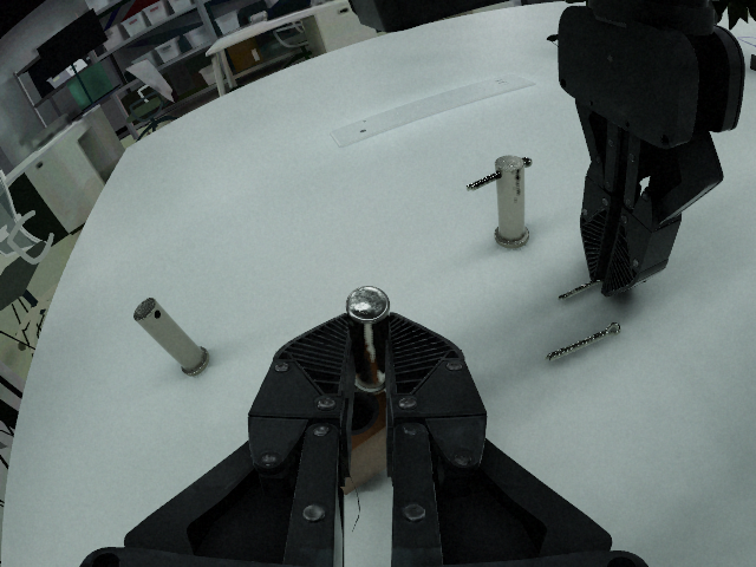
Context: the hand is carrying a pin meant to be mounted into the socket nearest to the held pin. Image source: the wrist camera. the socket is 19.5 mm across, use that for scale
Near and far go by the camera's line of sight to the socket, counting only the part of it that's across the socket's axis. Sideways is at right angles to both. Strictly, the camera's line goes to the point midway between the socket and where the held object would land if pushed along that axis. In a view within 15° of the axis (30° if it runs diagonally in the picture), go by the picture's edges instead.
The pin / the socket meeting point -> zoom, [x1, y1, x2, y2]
[260, 270, 460, 470]
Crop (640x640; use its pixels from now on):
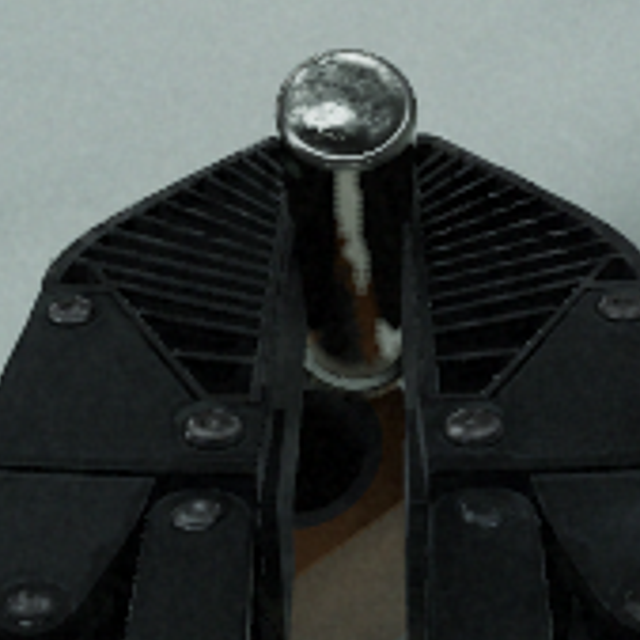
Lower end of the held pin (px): (356,340)
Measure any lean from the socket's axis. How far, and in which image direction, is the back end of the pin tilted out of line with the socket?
8° to the right
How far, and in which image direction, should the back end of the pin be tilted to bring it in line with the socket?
8° to the left
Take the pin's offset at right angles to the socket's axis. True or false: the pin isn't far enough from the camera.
False
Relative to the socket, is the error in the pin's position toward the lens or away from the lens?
Away from the lens
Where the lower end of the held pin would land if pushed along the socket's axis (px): (367,362)
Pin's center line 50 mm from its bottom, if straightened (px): (241,120)
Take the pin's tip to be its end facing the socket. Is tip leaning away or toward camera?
away
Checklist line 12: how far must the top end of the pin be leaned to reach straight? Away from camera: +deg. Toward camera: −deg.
15°
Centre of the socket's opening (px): (299,450)
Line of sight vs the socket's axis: 30°
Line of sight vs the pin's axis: 21°
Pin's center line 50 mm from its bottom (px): (348,172)
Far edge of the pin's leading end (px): (326,289)
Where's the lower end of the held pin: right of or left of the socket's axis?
Right
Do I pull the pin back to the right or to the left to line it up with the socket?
left
